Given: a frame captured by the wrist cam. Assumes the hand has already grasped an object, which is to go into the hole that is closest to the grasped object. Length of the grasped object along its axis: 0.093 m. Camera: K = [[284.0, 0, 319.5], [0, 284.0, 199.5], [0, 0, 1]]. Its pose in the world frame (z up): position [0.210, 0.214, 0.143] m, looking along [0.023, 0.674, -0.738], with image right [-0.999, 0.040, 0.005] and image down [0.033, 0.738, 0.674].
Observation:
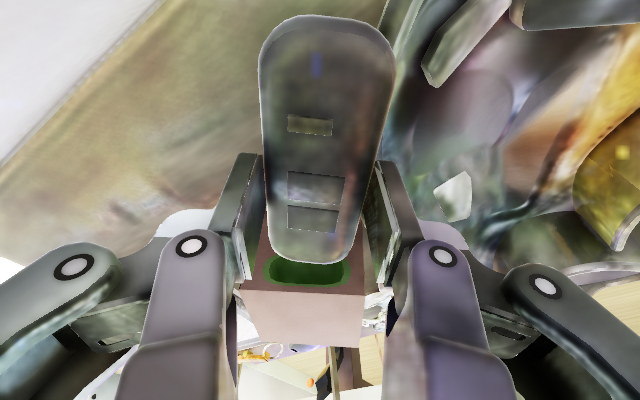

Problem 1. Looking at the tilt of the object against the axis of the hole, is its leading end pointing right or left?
left

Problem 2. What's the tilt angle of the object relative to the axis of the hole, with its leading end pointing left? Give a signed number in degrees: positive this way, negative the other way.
7

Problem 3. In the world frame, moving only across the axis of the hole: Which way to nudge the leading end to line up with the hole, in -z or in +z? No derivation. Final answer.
-z

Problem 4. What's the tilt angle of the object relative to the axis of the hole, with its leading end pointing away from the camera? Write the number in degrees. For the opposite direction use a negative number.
2

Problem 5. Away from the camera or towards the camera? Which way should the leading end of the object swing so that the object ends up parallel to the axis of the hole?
towards

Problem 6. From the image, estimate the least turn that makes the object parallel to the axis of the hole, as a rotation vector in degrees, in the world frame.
[1, 0, 7]

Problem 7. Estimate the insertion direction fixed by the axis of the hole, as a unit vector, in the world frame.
[0.00, 1.00, 0.00]

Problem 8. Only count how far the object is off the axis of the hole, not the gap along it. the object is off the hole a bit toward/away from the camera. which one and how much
toward, 2.6 mm

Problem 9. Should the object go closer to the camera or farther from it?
Farther

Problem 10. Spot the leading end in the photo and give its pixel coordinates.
(309, 255)

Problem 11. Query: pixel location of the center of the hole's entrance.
(306, 270)

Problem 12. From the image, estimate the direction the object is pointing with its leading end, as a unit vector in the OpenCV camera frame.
[-0.08, 0.72, 0.69]

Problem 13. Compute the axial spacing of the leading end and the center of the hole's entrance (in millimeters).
15.2 mm

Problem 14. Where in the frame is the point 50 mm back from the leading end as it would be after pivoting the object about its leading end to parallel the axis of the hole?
(299, 165)

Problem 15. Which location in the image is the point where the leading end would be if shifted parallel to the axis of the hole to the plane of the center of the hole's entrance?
(311, 274)

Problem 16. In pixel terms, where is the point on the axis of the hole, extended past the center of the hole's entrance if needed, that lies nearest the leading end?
(303, 251)
